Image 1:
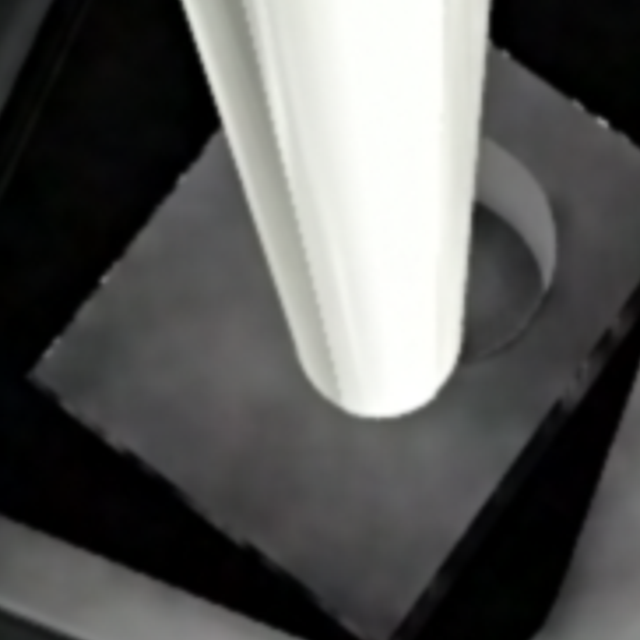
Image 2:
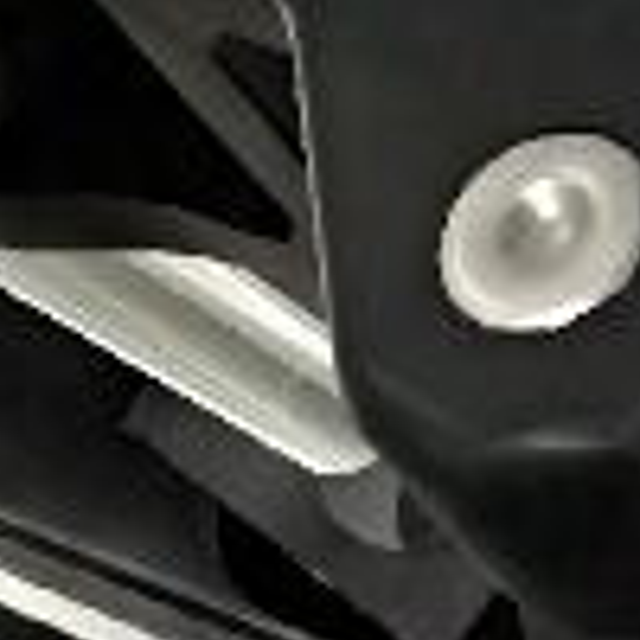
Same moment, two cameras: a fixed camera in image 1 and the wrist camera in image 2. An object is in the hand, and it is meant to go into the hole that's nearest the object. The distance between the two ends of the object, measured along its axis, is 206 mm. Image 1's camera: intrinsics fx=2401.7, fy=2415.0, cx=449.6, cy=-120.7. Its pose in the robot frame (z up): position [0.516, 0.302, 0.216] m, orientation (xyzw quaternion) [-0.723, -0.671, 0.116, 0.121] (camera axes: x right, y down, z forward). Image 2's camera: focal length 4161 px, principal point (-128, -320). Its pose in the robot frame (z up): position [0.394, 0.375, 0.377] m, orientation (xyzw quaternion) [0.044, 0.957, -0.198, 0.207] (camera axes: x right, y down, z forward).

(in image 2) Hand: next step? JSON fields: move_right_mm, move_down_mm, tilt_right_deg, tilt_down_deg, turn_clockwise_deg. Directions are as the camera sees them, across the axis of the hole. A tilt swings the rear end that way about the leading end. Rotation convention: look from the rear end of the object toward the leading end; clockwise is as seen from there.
{"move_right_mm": 5.0, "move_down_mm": 4.2, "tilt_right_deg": 0, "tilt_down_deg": -1, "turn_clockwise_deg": 0}
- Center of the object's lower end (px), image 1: (378, 331)
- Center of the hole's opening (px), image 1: (442, 244)
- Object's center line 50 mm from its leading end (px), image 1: (356, 135)
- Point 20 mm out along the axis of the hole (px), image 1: (438, 173)
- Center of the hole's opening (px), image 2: (403, 458)
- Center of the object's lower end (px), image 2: (339, 410)
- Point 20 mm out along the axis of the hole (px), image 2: (320, 402)
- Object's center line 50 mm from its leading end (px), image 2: (108, 263)
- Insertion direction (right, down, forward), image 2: [0.41, 0.36, 0.84]
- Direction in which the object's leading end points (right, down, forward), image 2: [0.41, 0.35, 0.84]
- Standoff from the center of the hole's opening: 0.1 mm
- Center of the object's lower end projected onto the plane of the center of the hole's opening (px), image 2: (339, 411)
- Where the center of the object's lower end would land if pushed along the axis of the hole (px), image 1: (378, 331)

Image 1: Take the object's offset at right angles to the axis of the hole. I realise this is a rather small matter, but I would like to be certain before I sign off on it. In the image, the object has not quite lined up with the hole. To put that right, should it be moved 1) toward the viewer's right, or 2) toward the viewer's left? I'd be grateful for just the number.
1

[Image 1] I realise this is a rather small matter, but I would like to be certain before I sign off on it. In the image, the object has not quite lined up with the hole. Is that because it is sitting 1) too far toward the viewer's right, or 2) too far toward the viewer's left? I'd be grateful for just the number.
2

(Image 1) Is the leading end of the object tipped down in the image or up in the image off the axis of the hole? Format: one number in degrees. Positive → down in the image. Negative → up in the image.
0
